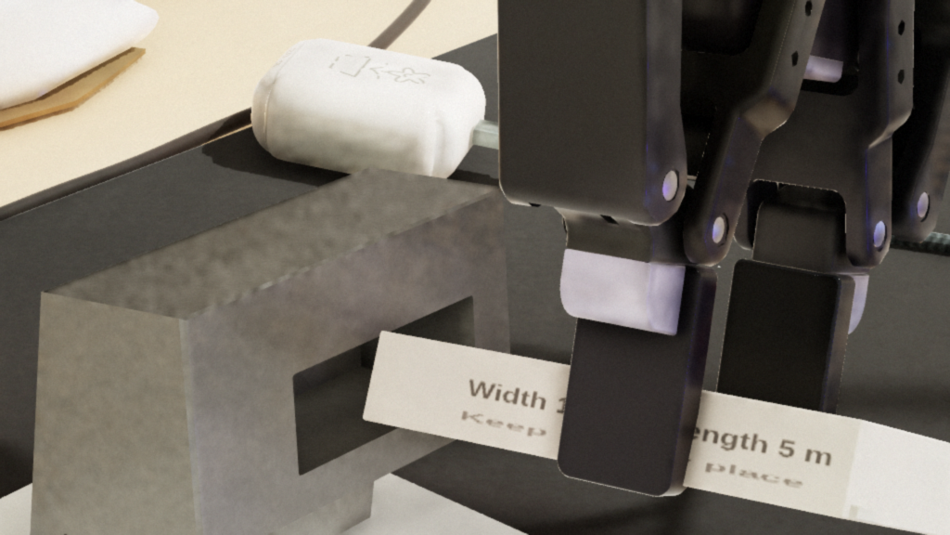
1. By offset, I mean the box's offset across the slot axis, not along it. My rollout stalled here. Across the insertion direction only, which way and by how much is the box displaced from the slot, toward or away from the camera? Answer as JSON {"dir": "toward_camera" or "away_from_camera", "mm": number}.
{"dir": "away_from_camera", "mm": 8.7}
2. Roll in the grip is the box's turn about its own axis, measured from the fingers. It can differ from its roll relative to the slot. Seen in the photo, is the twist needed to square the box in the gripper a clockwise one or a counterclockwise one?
It's a counterclockwise twist.
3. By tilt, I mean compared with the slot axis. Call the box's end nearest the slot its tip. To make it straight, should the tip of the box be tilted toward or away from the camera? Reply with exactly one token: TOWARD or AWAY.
AWAY
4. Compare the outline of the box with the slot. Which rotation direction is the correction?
Counterclockwise
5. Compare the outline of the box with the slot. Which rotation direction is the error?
Clockwise
